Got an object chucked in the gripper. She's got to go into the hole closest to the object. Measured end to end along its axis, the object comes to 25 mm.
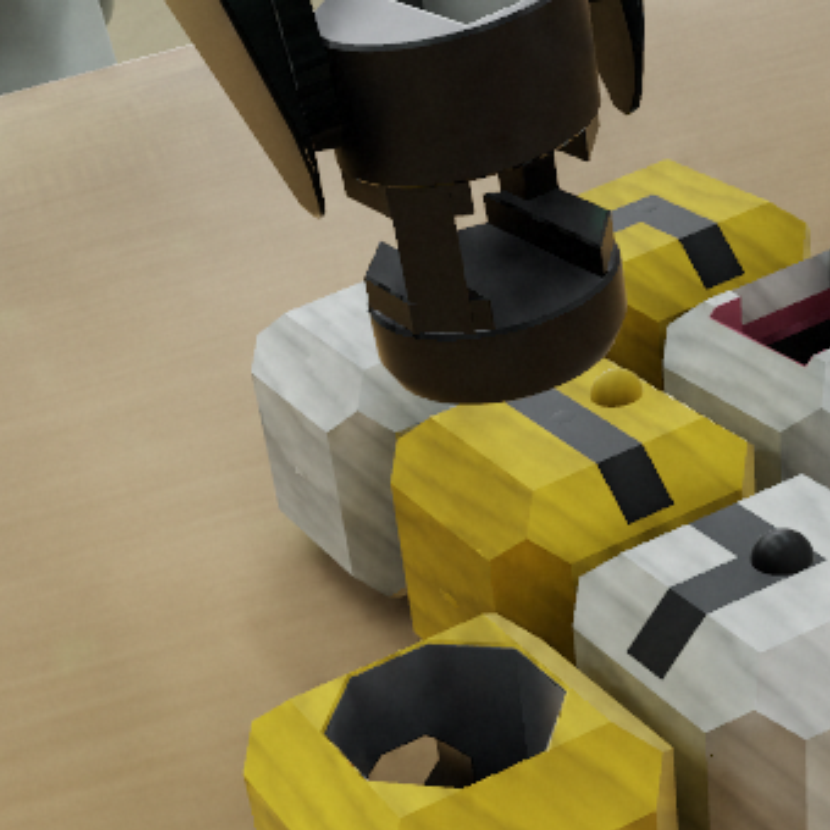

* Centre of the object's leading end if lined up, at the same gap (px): (393, 370)
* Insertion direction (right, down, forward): [0.22, 0.78, 0.58]
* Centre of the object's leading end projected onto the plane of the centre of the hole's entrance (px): (542, 696)
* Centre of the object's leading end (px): (504, 350)
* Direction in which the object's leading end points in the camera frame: [0.27, 0.78, 0.57]
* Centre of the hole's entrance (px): (444, 711)
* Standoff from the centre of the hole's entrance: 30.4 mm
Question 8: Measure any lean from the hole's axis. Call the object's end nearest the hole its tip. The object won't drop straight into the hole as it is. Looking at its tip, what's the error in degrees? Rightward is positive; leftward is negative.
+3°
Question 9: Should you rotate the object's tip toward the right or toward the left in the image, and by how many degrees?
Toward the left, 3°
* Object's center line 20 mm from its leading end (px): (456, 72)
